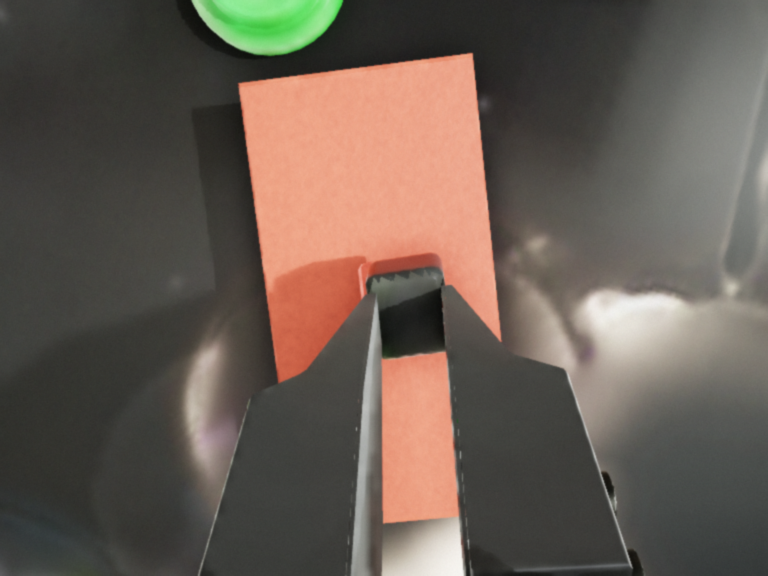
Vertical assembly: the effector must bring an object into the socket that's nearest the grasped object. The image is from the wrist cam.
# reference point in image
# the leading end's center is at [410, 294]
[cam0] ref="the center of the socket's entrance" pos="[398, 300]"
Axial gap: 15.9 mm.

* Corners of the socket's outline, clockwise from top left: [357, 263], [431, 254], [440, 338], [367, 346]
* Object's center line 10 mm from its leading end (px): [409, 315]
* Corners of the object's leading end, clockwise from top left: [367, 259], [439, 248], [451, 327], [381, 337]
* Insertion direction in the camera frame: [0.05, -0.11, 0.99]
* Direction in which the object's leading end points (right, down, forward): [0.04, -0.31, 0.95]
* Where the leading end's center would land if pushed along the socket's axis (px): [411, 283]

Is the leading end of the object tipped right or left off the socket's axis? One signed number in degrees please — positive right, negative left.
-1

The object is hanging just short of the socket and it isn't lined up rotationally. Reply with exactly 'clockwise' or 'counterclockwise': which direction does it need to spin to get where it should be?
clockwise

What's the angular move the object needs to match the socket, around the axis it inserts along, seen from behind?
3 degrees clockwise

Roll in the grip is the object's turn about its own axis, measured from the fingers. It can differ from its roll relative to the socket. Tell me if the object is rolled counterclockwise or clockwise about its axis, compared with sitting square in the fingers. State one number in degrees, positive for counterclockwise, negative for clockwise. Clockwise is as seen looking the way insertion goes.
4

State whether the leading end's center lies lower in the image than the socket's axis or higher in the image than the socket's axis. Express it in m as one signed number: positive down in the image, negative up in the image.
-0.0032

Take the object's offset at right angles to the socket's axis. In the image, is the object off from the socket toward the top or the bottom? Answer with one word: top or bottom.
top

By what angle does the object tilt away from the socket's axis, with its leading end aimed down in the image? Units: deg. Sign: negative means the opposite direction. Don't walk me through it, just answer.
-12
